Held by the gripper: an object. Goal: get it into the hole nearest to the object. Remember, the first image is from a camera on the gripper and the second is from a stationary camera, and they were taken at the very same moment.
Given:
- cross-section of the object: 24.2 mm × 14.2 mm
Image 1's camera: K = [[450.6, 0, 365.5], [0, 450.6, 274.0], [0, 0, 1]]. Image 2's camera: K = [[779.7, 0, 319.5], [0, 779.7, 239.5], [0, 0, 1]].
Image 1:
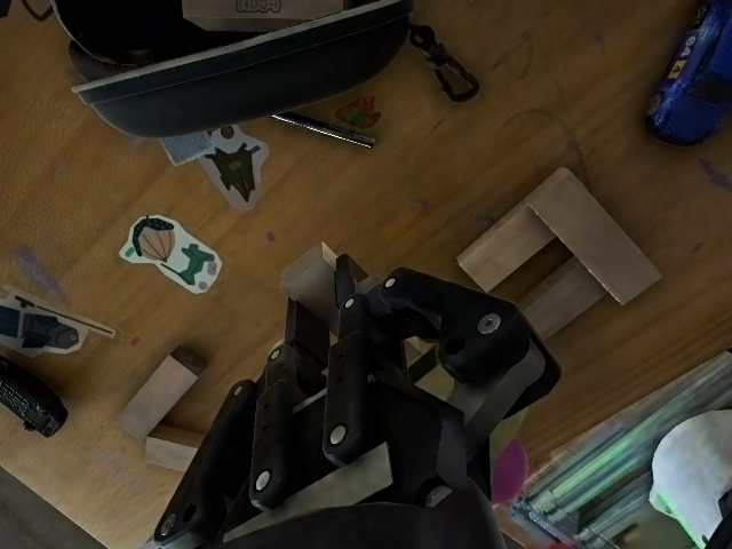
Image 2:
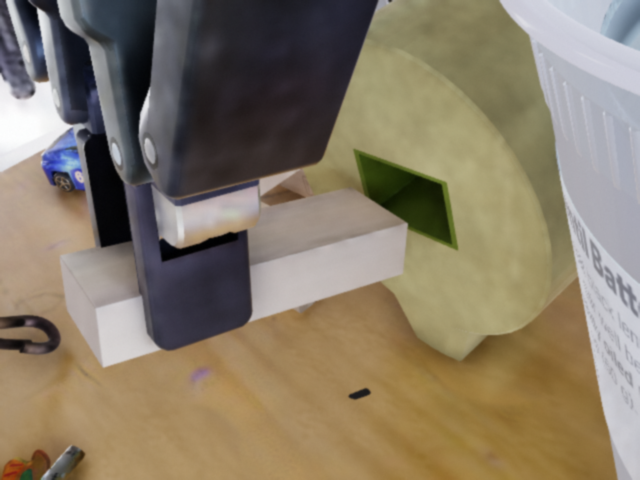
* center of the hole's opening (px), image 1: [415, 372]
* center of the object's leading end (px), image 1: [400, 356]
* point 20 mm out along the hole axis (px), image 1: [387, 347]
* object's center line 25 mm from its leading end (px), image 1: [371, 329]
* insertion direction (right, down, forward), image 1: [0.72, 0.67, 0.17]
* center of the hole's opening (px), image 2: [404, 198]
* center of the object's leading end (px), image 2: [376, 229]
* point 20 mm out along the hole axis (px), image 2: [350, 241]
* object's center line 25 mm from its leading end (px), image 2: [292, 252]
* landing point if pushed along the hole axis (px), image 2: [405, 206]
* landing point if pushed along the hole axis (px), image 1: [415, 369]

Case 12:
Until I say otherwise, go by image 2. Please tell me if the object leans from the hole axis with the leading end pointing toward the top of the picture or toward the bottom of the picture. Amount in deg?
19° down

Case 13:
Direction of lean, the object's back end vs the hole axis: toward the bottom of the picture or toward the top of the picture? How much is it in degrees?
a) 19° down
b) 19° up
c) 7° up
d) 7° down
b

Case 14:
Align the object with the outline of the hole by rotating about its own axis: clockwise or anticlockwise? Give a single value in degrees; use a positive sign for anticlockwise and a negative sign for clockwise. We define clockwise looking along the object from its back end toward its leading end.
2

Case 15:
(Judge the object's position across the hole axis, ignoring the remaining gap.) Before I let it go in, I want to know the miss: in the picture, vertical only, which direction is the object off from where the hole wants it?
Down

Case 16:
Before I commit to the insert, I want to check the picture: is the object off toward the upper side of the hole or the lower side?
It's off toward the lower side in the picture.

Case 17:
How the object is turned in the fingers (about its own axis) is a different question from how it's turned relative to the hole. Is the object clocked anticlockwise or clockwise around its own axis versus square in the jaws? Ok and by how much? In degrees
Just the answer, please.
2° clockwise

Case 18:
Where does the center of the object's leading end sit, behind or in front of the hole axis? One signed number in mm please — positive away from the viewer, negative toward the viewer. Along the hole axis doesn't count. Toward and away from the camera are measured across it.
1.8

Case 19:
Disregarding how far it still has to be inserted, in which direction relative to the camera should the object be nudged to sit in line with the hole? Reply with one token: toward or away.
toward

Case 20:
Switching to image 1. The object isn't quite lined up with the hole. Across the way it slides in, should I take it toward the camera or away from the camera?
toward

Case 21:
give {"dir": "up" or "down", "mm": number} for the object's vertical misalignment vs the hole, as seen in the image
{"dir": "up", "mm": 1.1}

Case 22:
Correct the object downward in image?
Yes
